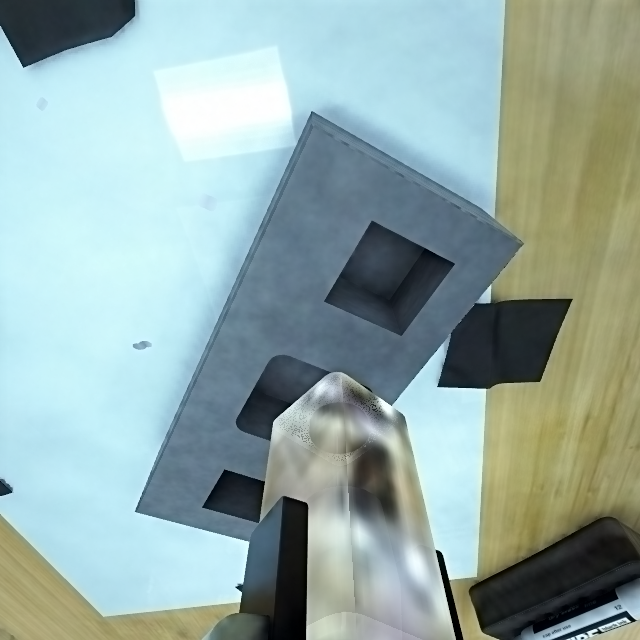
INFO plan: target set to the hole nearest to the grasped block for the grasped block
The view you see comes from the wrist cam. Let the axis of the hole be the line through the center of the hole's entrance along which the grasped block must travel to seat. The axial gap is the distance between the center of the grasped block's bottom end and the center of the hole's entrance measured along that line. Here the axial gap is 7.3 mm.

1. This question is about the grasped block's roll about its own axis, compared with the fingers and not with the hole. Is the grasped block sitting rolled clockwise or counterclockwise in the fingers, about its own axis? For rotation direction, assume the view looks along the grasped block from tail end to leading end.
Clockwise

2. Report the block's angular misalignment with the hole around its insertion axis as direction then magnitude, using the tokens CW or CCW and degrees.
CW 14

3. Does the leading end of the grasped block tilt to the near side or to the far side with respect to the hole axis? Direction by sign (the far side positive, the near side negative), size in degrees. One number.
-1

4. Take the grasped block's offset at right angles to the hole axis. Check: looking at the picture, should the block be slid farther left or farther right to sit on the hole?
Farther left

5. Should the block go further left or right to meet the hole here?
left

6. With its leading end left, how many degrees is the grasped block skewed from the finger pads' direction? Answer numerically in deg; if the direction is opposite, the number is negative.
1

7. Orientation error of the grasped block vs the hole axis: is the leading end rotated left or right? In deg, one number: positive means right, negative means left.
1

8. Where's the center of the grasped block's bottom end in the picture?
(338, 421)

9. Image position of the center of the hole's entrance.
(303, 410)

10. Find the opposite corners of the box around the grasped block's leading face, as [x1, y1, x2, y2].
[267, 365, 410, 467]

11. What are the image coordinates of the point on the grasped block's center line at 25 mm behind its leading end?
(341, 478)

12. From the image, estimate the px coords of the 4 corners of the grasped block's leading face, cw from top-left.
(267, 423), (335, 365), (410, 418), (341, 467)

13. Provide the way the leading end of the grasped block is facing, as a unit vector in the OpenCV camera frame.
[0.01, -0.54, 0.84]

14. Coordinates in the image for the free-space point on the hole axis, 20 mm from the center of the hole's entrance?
(301, 450)

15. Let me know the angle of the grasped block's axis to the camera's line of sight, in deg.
47

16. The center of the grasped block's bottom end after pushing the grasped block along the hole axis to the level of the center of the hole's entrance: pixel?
(337, 407)
